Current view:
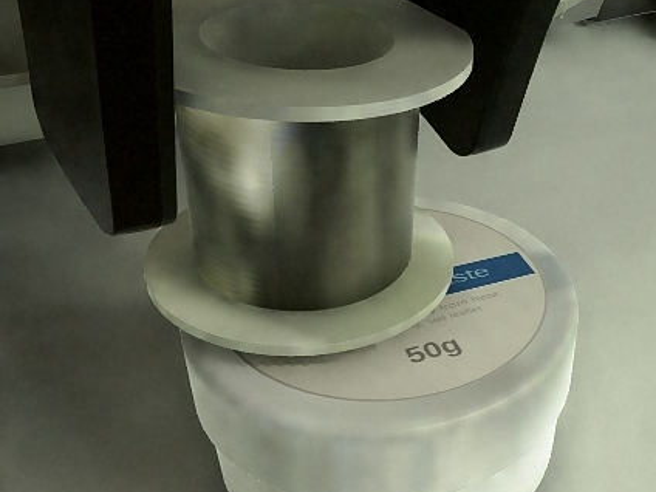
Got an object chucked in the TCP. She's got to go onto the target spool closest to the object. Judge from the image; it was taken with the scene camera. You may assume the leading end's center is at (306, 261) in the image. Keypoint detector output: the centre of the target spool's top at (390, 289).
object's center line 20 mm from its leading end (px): (299, 130)
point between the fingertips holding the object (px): (293, 154)
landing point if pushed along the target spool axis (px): (307, 273)
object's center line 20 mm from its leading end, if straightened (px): (297, 131)
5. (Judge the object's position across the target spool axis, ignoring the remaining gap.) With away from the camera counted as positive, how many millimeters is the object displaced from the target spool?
4.4 mm
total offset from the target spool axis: 0.0124 m
